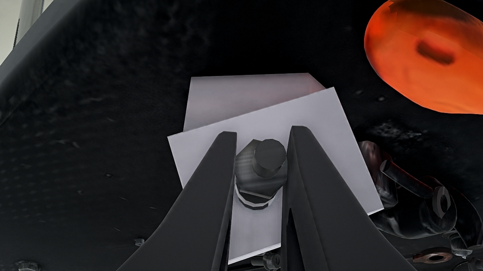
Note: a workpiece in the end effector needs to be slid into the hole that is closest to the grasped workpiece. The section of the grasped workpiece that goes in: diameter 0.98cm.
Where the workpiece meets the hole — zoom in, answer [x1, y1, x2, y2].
[180, 140, 280, 240]
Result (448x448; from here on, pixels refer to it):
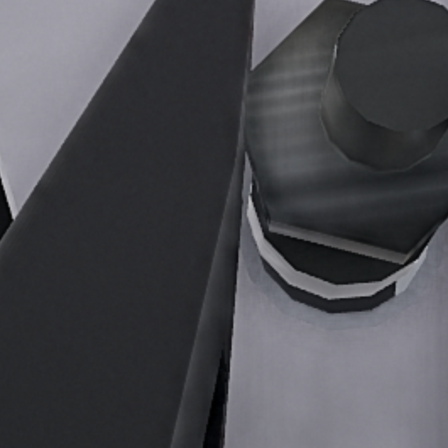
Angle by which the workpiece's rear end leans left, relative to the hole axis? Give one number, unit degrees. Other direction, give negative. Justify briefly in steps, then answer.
Leading end at x=339, y=209
30 mm back along its center line: x=396, y=77
If it were straight, that would be at x=393, y=67
The difference has a component of 2.4 px right
At about 25.69 px/mm, that's 2.4 / 25.69 = 0.1 mm
Its rear end leans asin(0.1 / 30) = 0° that way
Answer: 0
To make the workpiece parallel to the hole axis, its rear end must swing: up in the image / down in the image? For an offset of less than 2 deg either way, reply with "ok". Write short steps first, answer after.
Leading end at x=339, y=209
30 mm back along its center line: x=396, y=77
If it were straight, that would be at x=393, y=67
The difference has a component of 9.7 px down in the image
At about 24.91 px/mm, that's 9.7 / 24.91 = 0.4 mm
Its rear end leans asin(0.4 / 30) = 1° that way, so its leading end points up in the image
Answer: ok
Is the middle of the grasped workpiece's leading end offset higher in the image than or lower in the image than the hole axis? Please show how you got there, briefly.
Leading end at x=339, y=209, hole at x=341, y=225
Gap along the axis ≈ 12.3 mm
Pushed straight in, it lands at x=324, y=248
Its miss has a component of 22.5 px down in the image
Scale that way ≈ 17.04 px/mm
Offset = 22.5 / 17.04 = 1.3 mm
Answer: lower
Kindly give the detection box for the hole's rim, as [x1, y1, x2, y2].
[252, 141, 429, 312]
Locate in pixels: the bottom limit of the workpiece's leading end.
x=340, y=302
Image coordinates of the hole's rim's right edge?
x=430, y=226
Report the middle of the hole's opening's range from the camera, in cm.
12.4 cm
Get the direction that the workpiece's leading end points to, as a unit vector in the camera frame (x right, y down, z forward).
[-0.04, 0.28, 0.96]
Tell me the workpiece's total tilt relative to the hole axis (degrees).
1
